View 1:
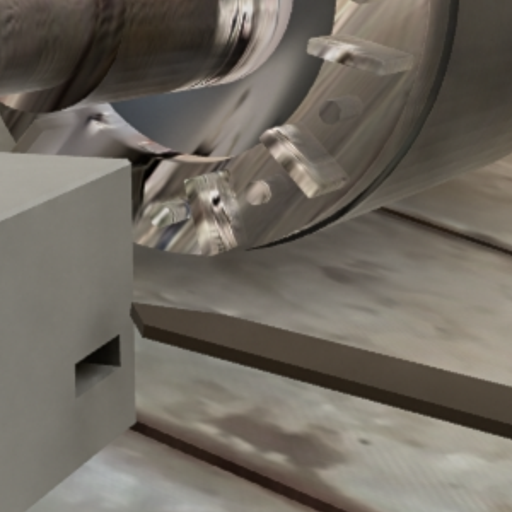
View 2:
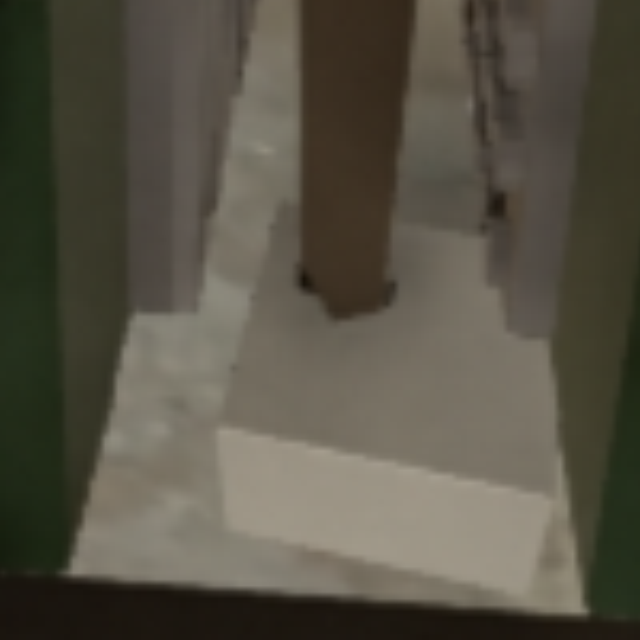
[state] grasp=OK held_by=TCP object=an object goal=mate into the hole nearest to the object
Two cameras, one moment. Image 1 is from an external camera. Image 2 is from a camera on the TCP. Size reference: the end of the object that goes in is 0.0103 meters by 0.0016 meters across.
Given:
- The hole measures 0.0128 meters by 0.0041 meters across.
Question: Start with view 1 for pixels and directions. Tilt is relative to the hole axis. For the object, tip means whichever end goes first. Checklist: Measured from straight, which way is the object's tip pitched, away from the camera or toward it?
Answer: The tip is pitched 4° toward the camera.

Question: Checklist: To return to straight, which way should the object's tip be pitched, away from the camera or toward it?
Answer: The tip should be pitched 4° away from the camera.

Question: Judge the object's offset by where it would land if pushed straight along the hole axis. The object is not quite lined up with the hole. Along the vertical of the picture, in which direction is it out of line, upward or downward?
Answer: Upward

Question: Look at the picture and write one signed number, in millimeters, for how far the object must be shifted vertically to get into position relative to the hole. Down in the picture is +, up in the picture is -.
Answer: +6.6 mm

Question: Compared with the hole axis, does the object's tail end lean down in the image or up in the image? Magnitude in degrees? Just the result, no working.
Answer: Down, 9°

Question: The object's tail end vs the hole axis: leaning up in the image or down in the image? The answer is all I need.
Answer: Down

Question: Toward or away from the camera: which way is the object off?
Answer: Toward the camera

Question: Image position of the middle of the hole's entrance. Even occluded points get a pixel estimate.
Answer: (98, 365)

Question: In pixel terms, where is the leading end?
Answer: (127, 310)

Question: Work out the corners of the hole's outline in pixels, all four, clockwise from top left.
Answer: (74, 364), (119, 333), (120, 366), (75, 399)

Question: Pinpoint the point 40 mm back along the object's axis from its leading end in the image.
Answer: (476, 402)

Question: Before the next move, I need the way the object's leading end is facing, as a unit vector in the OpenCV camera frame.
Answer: [-0.91, -0.26, 0.31]

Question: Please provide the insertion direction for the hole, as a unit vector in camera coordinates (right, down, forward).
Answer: [-0.92, -0.11, 0.38]

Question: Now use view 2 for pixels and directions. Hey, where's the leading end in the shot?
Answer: (339, 319)

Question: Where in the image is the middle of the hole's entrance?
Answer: (344, 284)

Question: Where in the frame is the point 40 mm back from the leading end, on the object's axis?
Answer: (352, 73)

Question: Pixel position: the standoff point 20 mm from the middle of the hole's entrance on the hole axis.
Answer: (346, 195)

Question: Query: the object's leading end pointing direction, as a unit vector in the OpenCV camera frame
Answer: [-0.01, 0.78, 0.63]

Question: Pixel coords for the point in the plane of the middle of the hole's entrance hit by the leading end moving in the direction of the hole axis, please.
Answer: (339, 336)

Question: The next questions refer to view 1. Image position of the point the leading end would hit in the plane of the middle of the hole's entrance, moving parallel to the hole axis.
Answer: (93, 307)
